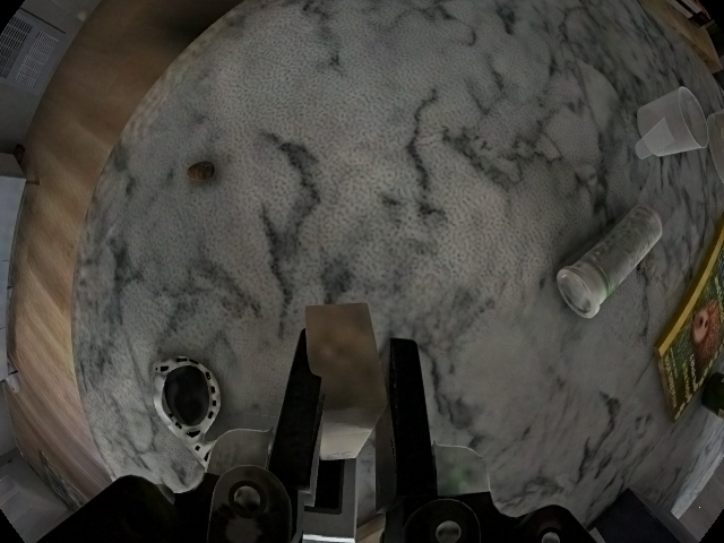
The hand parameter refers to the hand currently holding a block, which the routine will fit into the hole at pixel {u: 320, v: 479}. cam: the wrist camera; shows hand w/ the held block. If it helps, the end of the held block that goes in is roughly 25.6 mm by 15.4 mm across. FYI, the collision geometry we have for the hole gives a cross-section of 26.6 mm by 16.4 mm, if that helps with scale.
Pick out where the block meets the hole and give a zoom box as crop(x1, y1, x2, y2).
crop(160, 153, 550, 543)
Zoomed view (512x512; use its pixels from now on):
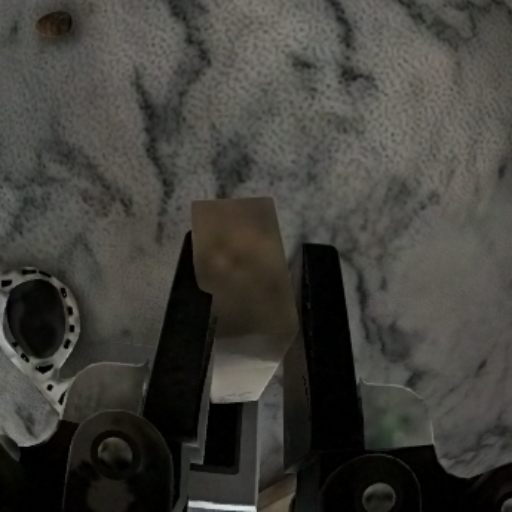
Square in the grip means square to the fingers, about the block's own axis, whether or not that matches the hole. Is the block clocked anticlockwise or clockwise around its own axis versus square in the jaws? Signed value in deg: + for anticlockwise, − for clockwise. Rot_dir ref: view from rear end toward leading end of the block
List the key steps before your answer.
Across its leading end, its midline runs from (207, 368) to (252, 363)
Square in the fingers, that would run from (207, 363) to (252, 368)
So it's rolled about 12° anticlockwise
Answer: 12
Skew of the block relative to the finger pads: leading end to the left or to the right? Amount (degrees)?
2° right
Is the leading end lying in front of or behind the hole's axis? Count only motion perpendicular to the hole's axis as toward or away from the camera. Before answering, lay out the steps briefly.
Leading end at (229, 366), hole at (211, 428)
Gap along the axis ≈ 14.7 mm
Pushed straight in, it lands at (232, 382)
Its miss has a component of 40.6 px away from the viewer
Scale that way ≈ 2.6 px/mm
Offset = 40.6 / 2.6 = 15.6 mm
Answer: behind
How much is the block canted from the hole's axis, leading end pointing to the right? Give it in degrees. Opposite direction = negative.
0
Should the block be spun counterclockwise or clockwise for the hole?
Clockwise
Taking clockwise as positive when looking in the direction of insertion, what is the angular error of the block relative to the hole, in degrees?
-10°
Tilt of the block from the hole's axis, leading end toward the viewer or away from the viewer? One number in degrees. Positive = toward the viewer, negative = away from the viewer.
-13
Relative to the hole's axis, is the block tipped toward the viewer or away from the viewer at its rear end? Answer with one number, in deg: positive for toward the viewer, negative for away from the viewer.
13
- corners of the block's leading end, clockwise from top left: (203, 332), (247, 328), (258, 400), (211, 405)
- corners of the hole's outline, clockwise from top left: (191, 392), (238, 395), (233, 466), (183, 462)
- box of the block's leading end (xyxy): [203, 328, 258, 405]
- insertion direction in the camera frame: [0.00, 0.82, 0.57]
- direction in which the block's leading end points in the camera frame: [-0.08, 0.68, 0.73]
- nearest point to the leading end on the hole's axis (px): (206, 416)
